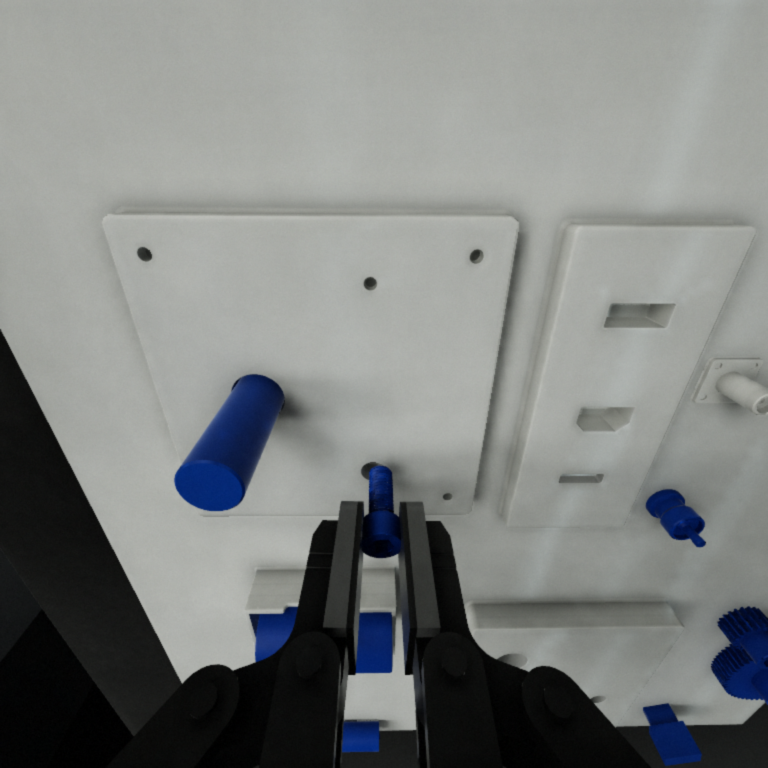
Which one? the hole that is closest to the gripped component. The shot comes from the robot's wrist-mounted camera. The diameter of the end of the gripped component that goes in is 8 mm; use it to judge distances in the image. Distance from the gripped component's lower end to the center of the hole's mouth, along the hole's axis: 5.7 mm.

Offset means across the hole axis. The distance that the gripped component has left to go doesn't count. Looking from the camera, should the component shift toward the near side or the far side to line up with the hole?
Far side
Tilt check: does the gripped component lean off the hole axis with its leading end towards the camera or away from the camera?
Towards
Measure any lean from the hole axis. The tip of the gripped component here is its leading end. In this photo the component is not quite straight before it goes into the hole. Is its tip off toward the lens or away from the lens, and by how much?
Toward the lens, 6°
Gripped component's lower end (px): [380, 472]
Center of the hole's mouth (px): [373, 471]
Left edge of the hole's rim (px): [361, 471]
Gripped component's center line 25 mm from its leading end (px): [381, 537]
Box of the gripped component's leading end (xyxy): [369, 464, 392, 480]
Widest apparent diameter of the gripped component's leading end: 23 px
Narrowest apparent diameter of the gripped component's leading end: 16 px
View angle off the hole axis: 42 degrees
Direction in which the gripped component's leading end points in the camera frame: [-0.02, -0.57, 0.82]
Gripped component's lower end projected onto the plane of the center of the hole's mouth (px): [380, 462]
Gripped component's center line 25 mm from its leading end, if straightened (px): [381, 531]
